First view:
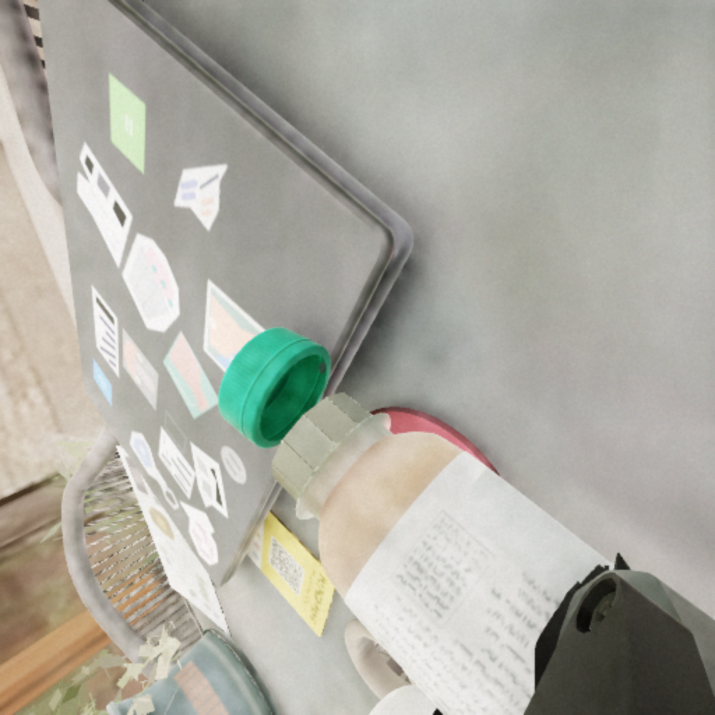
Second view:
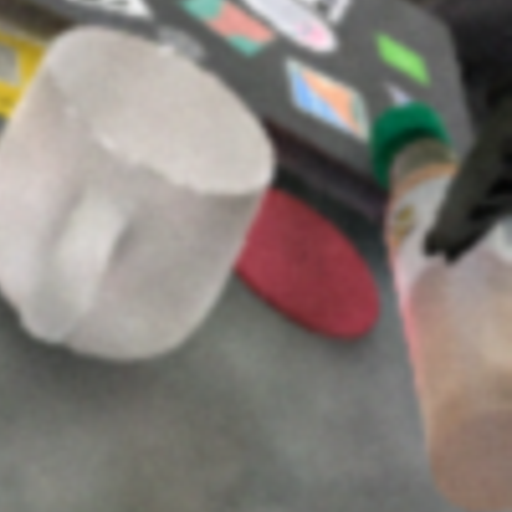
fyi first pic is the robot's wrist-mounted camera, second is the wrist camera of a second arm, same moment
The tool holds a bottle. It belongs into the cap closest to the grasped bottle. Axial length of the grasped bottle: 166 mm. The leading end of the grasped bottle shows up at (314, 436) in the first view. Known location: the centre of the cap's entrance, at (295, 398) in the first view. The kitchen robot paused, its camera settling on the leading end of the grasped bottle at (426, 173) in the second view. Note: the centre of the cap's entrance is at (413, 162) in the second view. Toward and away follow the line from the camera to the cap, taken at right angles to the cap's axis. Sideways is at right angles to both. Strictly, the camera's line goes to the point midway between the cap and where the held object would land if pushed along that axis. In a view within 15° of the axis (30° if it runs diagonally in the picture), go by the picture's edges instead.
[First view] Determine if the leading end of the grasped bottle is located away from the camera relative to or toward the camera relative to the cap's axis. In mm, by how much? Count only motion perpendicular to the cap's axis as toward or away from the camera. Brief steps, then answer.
The first view: leading end at (314, 436), cap at (295, 398)
The second view: leading end at (426, 173), cap at (413, 162)
Let g be the gap along the axis, d the offset away from the first view's camera, and s the offset downward in the first view
s ≈ 7.0 mm
In the first view it looks 11.6 mm out along the axis: 0.9 g + 0.44 d - 0.01 s = 11.6
In the second view it looks 4.6 mm across the axis (right is positive): -1.0 d + 0.09 s = 4.6
Solving: g = 14.9 mm, d = -4.0 mm
Answer: Toward, 4.0 mm
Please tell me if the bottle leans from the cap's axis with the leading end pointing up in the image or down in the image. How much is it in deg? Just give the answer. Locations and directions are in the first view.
Up, 8°
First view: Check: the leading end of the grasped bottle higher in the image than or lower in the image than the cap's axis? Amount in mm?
Lower, 7.0 mm
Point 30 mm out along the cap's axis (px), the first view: (366, 444)
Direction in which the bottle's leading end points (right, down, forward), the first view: [-0.72, -0.56, 0.41]
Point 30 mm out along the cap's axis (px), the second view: (426, 211)
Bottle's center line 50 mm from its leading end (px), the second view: (448, 246)
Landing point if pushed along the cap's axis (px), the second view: (419, 149)
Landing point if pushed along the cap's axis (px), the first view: (279, 412)
